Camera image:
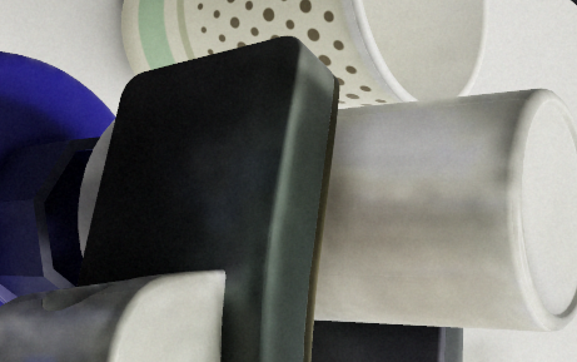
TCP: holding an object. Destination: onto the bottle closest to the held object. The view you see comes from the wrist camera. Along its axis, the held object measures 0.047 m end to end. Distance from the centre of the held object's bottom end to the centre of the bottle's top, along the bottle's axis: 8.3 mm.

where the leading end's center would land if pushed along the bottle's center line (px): [124, 220]

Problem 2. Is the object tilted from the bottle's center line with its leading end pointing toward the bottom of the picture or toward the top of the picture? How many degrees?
up, 1 deg

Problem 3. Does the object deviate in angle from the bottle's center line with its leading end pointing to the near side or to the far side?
near side

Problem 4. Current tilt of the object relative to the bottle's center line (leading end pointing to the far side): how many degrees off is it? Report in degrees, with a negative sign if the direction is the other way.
-4
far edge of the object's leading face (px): [243, 214]
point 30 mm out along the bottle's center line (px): [298, 213]
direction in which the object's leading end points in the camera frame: [-0.81, 0.06, 0.59]
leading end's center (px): [168, 218]
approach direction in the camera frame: [-0.77, 0.08, 0.64]

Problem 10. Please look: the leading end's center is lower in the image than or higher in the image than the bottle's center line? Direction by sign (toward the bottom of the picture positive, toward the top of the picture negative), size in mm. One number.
-0.2
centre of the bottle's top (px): [111, 222]

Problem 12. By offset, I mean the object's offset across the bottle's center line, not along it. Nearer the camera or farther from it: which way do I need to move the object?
Nearer the camera.

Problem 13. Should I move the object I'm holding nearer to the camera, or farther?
I should move it nearer.
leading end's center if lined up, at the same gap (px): [156, 220]
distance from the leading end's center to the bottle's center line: 2.1 mm
